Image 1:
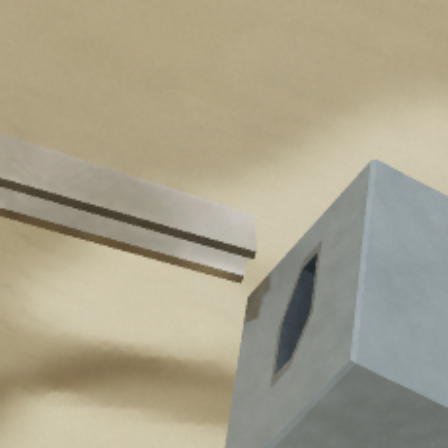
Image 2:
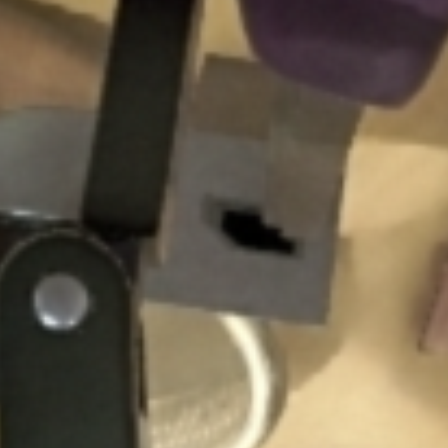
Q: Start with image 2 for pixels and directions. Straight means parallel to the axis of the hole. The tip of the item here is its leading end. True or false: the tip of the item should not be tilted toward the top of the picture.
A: False
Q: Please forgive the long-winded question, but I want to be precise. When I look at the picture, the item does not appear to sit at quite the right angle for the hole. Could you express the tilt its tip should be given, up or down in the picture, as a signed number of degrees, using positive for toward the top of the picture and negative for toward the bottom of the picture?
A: +15°
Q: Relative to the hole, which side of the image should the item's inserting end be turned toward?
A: Right
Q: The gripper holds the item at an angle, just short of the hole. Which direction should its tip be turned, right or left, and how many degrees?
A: Right, 4 degrees
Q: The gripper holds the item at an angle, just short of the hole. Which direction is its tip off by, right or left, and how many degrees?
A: Left, 4 degrees
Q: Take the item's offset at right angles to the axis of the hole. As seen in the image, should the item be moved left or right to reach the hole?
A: Left
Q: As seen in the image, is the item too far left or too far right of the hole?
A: Too far right
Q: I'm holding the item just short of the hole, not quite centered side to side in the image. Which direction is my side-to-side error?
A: Rightward.
